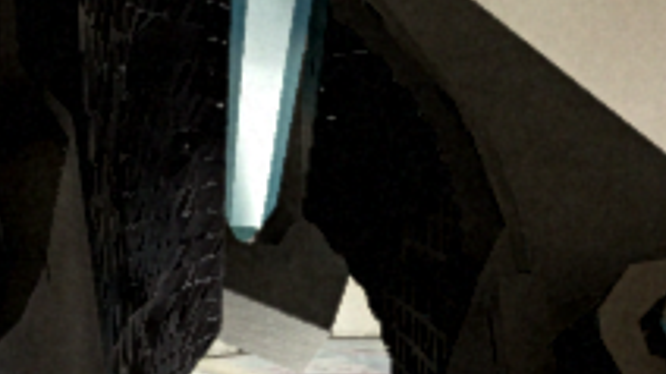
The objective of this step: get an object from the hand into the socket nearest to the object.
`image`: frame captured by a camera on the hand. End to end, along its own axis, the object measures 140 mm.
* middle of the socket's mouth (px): [265, 218]
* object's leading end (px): [242, 240]
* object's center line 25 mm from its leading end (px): [250, 166]
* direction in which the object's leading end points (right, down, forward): [-0.06, 0.53, 0.84]
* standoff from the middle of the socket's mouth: 2.6 mm
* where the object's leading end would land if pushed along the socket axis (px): [242, 244]
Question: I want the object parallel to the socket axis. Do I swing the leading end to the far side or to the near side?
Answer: far side
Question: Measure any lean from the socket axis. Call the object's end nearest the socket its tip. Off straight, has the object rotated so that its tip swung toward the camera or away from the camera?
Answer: Toward the camera
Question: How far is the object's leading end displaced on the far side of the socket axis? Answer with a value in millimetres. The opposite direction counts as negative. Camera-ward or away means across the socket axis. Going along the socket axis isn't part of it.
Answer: -4.5
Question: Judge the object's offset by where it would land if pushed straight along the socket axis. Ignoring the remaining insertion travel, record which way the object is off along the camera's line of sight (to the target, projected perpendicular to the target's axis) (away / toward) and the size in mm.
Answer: Toward, 4.5 mm
